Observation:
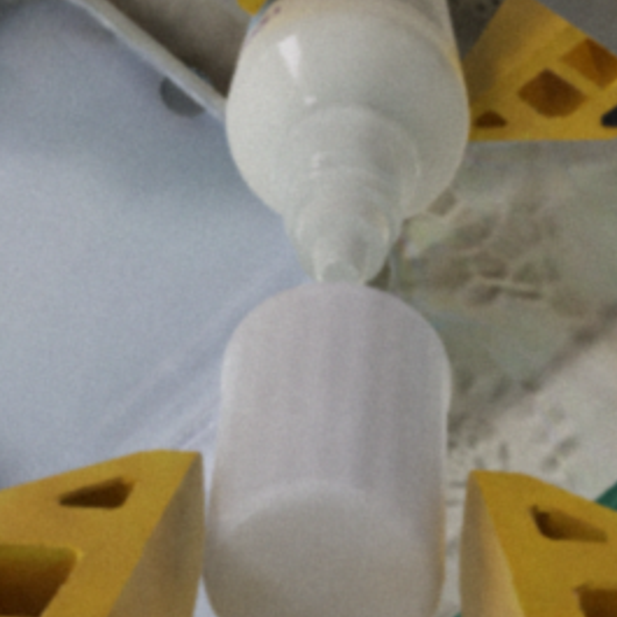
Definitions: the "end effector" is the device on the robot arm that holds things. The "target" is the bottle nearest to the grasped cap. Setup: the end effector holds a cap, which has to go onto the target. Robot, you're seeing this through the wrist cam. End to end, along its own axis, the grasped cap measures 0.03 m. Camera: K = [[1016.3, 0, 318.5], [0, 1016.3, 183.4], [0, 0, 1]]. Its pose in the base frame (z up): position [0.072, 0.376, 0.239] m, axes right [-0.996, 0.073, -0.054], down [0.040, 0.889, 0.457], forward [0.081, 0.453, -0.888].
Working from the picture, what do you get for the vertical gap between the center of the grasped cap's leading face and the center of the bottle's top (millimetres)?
30.1
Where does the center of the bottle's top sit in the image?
[340, 276]
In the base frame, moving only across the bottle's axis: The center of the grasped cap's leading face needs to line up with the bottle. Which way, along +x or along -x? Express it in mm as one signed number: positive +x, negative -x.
1.0
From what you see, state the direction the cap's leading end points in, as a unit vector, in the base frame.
[0.00, 0.08, -1.00]
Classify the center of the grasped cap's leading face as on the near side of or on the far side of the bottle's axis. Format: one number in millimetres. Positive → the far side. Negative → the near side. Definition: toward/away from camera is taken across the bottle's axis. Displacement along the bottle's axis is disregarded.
-5.9
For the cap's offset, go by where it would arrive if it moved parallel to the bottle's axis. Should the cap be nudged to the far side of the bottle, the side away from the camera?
Yes
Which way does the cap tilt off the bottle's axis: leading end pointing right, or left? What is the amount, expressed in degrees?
0.3° right
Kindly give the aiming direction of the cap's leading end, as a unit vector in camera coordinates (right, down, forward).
[0.06, -0.39, 0.92]
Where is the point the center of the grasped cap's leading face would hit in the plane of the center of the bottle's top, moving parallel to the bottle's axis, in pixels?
[344, 239]
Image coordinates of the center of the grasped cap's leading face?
[336, 379]
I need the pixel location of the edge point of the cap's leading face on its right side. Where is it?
[450, 387]
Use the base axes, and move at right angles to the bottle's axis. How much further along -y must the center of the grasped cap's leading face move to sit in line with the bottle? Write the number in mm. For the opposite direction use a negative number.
-5.8
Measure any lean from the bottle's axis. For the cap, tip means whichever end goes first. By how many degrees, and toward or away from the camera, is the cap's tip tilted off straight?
4.4 degrees, away from the camera.
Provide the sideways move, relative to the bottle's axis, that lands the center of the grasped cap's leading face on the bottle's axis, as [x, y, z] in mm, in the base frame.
[1.0, 5.8, 0.0]
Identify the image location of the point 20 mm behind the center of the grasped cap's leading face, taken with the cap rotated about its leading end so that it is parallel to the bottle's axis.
[327, 516]
